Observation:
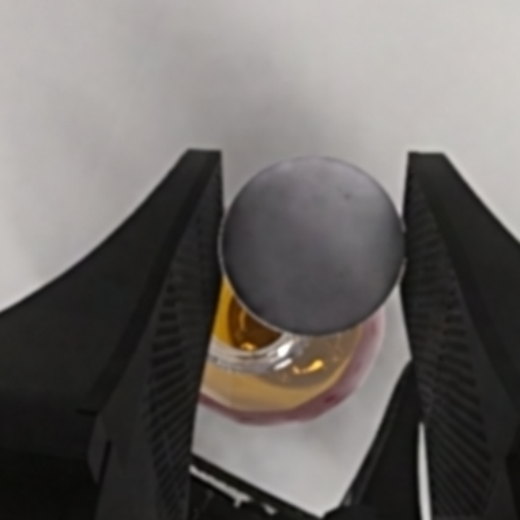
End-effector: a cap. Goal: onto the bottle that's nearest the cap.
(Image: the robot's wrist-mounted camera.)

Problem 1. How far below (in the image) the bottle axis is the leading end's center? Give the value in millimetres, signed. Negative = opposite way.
-7.9
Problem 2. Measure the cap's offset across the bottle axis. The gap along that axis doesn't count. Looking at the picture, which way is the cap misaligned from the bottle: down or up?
Up
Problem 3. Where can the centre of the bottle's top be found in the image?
(239, 298)
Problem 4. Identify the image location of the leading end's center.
(314, 252)
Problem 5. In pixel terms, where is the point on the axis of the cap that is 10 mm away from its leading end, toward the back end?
(312, 245)
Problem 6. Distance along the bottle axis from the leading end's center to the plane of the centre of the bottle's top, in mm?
Can't tell exactly from nearly end-on: roughly 10 to 26 mm. A look from the side would help.
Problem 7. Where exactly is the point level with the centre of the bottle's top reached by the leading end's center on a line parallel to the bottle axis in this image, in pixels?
(315, 260)
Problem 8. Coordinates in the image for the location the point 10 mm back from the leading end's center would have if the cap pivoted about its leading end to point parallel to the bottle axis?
(313, 245)
